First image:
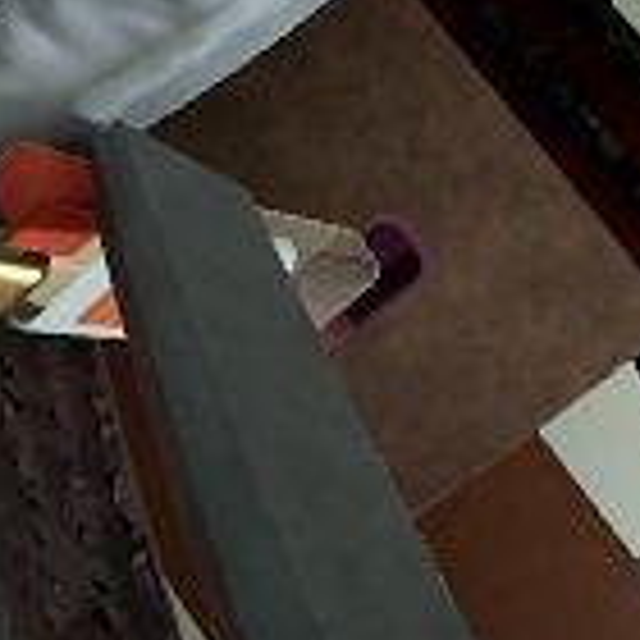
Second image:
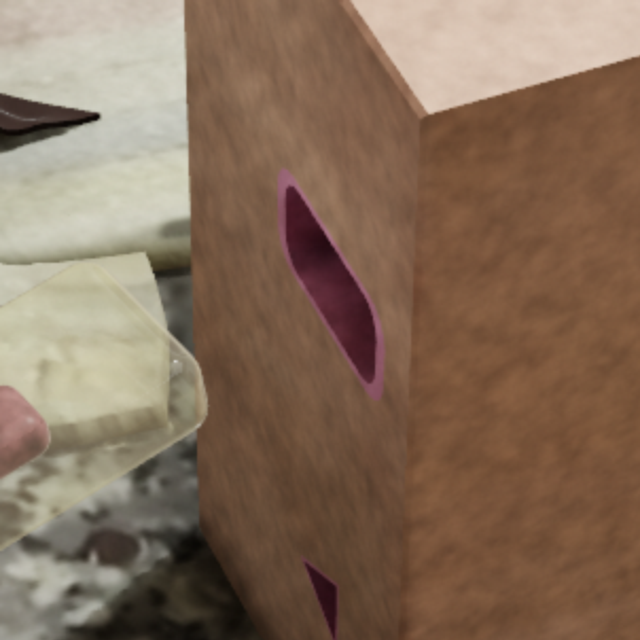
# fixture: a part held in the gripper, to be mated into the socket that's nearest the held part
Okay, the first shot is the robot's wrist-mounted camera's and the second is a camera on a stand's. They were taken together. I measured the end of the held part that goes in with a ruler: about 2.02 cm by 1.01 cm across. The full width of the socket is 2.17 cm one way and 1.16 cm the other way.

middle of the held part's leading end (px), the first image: (326, 289)
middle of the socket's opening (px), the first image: (357, 280)
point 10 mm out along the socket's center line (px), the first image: (342, 276)
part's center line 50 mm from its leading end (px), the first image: (102, 256)
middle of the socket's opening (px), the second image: (329, 284)
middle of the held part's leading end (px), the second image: (157, 332)
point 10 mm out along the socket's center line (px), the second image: (235, 312)
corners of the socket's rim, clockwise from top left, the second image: (285, 171), (377, 315), (374, 397), (285, 254)
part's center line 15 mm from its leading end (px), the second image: (23, 413)
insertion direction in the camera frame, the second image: [0.86, -0.30, 0.41]
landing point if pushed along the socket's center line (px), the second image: (336, 279)
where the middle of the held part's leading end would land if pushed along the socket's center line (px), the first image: (357, 296)

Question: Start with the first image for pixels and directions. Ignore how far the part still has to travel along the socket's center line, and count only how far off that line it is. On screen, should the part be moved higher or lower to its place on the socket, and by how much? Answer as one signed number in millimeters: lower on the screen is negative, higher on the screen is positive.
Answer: +2.7 mm

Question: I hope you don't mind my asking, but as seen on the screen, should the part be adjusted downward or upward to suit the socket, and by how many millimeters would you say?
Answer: Upward, 2.7 mm

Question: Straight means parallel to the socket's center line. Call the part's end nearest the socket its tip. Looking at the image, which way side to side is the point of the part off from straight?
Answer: Right

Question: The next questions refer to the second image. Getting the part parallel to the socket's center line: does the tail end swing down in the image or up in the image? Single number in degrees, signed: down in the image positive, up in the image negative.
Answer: -14

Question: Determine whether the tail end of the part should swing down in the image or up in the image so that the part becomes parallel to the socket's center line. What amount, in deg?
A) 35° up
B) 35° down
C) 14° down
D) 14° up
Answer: D
